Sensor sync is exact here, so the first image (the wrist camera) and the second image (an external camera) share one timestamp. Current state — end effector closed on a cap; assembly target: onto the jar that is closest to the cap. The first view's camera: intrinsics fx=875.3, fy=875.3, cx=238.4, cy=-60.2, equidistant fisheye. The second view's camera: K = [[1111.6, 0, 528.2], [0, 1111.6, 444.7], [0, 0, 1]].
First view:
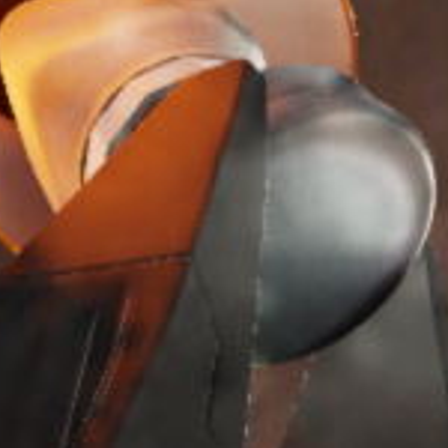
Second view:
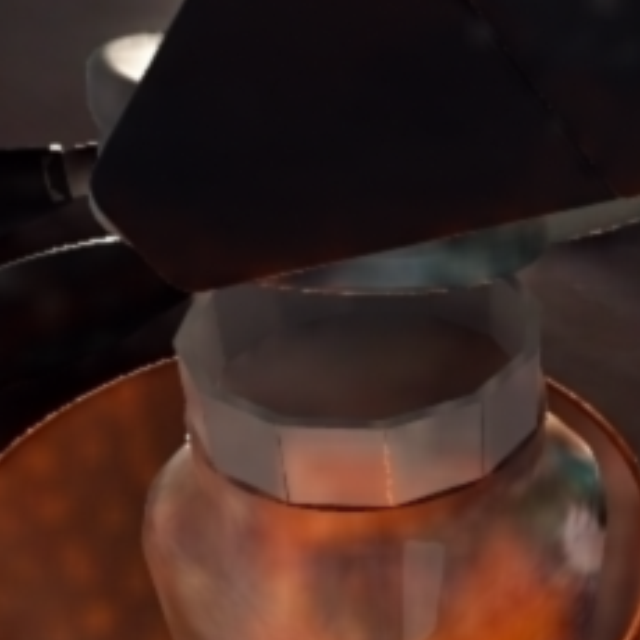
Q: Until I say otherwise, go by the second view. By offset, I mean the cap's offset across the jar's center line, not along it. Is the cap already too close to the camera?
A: No
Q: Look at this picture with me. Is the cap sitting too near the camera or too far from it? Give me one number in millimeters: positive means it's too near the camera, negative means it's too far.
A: -3 mm
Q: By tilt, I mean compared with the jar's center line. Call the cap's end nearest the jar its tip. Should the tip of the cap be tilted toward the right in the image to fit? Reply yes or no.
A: yes
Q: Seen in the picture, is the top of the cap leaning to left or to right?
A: right
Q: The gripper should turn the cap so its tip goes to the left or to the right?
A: So the tip goes to the right.
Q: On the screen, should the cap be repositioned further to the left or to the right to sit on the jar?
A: It should be repositioned further to the right.
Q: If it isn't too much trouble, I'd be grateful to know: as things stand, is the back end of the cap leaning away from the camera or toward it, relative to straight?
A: Away
